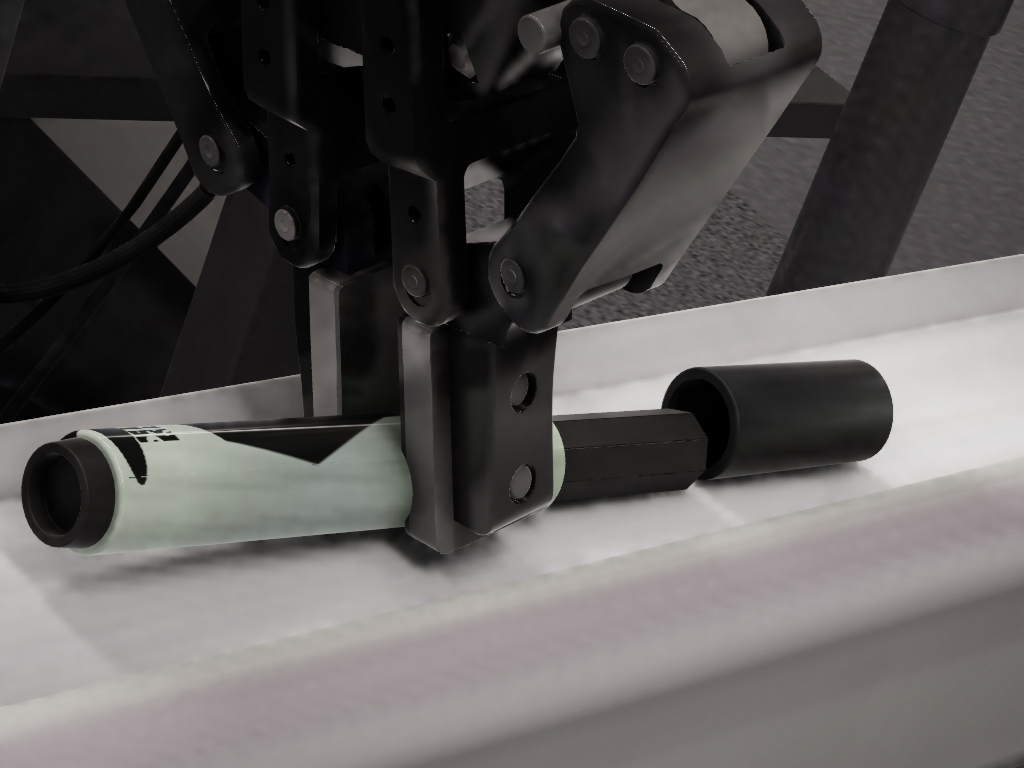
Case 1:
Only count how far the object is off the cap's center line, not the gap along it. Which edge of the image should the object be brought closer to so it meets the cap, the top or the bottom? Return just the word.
top

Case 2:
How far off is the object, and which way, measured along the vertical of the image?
3.8 mm toward the bottom

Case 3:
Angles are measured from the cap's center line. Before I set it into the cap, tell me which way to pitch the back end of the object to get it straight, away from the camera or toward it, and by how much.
Away from the camera by 5.8°

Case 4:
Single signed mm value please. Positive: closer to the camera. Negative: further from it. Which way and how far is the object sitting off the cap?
-1.1

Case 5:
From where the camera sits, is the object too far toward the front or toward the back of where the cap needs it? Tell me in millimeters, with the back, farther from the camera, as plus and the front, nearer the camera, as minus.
+1.1 mm
